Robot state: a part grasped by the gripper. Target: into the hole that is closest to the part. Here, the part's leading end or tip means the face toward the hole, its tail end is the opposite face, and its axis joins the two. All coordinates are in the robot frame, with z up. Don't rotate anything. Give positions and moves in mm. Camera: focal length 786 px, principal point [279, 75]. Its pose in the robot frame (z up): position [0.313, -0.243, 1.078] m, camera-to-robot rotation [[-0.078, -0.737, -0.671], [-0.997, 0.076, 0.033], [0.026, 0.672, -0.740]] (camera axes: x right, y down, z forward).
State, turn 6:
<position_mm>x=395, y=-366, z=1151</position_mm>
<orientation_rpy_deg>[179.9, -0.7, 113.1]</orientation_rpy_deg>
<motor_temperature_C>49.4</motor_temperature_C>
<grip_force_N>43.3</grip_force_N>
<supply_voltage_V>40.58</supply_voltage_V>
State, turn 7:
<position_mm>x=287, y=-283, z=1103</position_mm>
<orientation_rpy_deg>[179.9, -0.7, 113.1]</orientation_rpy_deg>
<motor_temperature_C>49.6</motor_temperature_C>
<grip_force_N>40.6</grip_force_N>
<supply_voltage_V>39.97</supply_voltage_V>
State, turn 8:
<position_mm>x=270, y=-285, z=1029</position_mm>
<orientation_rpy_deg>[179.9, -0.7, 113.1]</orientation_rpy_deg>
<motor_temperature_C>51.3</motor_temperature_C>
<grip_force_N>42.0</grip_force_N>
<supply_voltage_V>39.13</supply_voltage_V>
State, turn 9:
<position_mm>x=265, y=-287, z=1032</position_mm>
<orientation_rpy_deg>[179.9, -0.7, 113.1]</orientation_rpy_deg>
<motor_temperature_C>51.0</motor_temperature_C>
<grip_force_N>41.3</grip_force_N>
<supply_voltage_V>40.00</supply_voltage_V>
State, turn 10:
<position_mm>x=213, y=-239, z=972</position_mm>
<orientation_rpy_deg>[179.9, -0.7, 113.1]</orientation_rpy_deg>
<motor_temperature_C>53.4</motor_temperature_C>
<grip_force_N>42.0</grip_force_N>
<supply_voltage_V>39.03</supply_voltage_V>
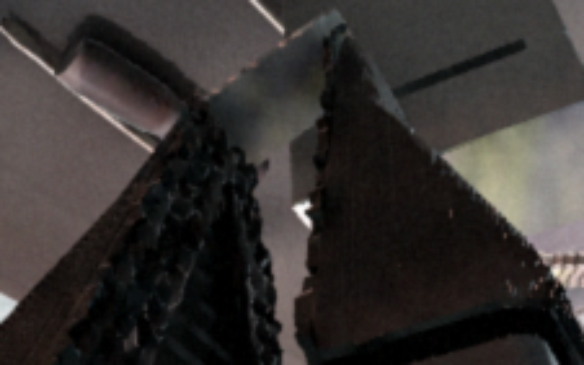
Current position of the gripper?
x=213, y=-239, z=972

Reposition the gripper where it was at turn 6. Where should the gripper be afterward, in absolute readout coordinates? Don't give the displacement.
x=395, y=-366, z=1151
